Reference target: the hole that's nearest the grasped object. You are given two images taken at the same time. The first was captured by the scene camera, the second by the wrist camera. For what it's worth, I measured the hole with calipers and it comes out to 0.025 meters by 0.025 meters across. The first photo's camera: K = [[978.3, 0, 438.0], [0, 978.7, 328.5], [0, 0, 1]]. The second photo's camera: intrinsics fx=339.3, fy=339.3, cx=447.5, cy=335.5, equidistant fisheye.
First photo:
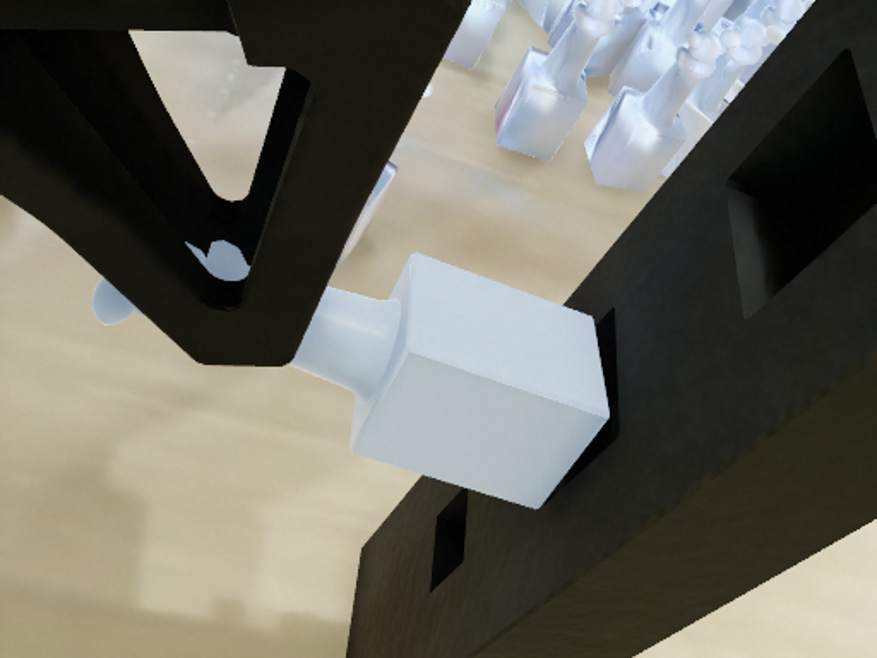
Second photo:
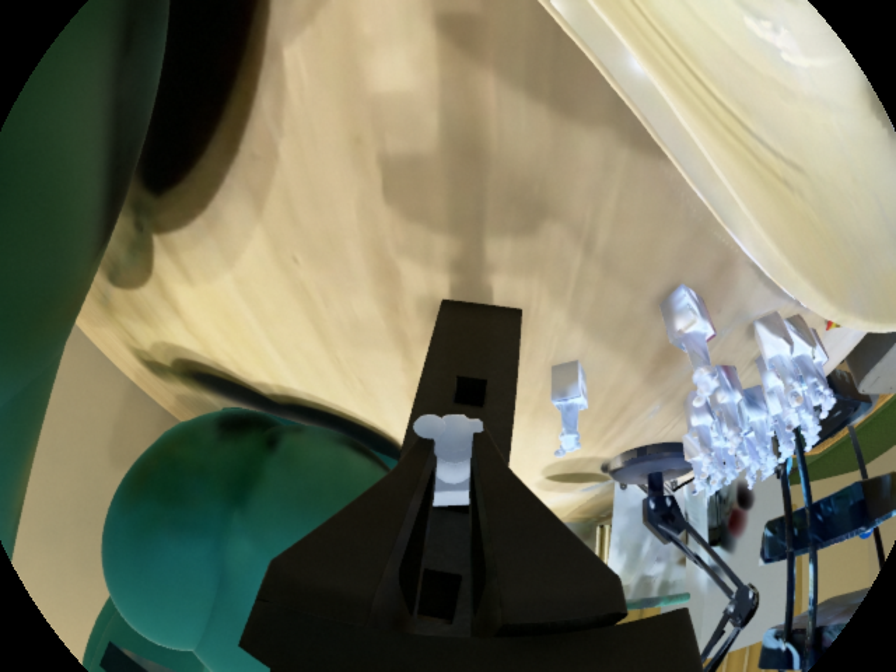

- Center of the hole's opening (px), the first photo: (578, 406)
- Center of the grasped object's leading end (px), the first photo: (567, 412)
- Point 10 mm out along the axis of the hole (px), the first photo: (522, 390)
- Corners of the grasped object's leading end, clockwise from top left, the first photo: (595, 315), (613, 416), (538, 513), (529, 409)
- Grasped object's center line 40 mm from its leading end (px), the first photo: (338, 336)
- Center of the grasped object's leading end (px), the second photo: (452, 481)
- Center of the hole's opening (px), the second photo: (452, 486)
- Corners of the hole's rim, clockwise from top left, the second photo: (432, 458), (481, 466), (473, 514), (421, 505)
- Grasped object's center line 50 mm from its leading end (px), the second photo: (454, 449)
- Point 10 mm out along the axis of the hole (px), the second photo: (451, 481)
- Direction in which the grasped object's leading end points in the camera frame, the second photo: [0.00, 0.61, 0.79]
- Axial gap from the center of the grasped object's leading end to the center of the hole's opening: 0.9 mm
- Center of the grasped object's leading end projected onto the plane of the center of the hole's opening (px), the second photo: (452, 482)
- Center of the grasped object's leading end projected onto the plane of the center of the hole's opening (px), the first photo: (571, 414)

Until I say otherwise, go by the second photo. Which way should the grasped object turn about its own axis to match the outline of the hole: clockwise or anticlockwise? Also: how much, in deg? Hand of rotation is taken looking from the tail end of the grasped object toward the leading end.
Clockwise, 13°

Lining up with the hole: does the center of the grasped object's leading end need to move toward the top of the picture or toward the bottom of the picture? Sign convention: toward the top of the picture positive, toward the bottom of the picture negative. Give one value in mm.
-2.1

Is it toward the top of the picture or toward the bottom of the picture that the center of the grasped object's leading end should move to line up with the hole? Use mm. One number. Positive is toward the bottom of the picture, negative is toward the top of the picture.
+2.1

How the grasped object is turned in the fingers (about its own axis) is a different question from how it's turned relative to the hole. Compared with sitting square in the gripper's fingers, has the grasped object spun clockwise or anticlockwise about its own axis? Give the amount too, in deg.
Anticlockwise, 6°

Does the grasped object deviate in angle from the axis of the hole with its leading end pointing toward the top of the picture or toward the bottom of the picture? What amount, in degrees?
Up, 1°

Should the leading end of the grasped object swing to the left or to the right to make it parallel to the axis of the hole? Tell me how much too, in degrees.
Right, 1°
